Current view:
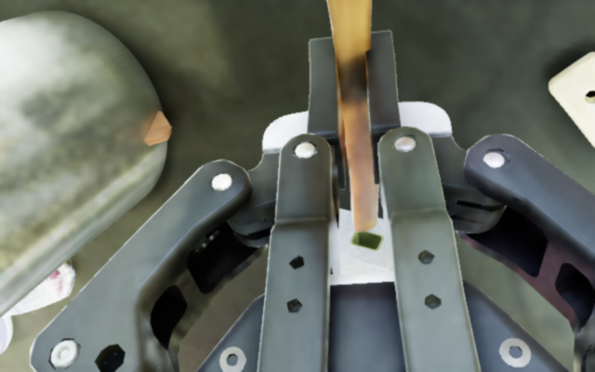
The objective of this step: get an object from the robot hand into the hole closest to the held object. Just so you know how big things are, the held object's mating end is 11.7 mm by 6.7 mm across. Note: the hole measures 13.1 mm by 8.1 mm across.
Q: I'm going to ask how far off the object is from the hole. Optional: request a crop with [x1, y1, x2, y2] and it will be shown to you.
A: [310, 170, 410, 270]
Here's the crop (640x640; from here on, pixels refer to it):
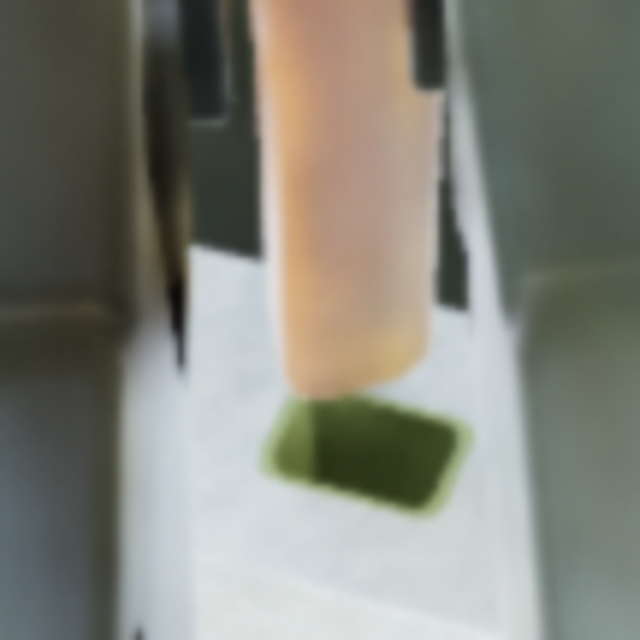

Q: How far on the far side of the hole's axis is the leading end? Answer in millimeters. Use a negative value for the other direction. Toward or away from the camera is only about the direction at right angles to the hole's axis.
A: 0.3

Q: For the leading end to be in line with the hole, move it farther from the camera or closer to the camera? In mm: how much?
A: Closer, 0.3 mm

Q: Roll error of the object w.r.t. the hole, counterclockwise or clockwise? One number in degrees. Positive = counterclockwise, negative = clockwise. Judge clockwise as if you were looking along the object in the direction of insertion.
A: 34

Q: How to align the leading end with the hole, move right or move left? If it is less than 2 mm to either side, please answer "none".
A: none

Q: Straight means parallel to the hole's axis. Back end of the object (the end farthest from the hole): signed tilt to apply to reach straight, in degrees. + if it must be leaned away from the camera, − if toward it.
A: 12°

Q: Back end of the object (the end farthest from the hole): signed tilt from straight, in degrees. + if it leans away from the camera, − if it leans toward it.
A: -12°
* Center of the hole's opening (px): (365, 448)
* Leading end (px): (353, 357)
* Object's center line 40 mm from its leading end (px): (335, 126)
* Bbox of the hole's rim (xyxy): [273, 389, 458, 509]
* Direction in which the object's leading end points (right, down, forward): [0.13, 0.43, 0.90]
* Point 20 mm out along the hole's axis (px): (353, 299)
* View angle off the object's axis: 21°
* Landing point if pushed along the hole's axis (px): (360, 445)
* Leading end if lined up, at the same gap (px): (358, 360)
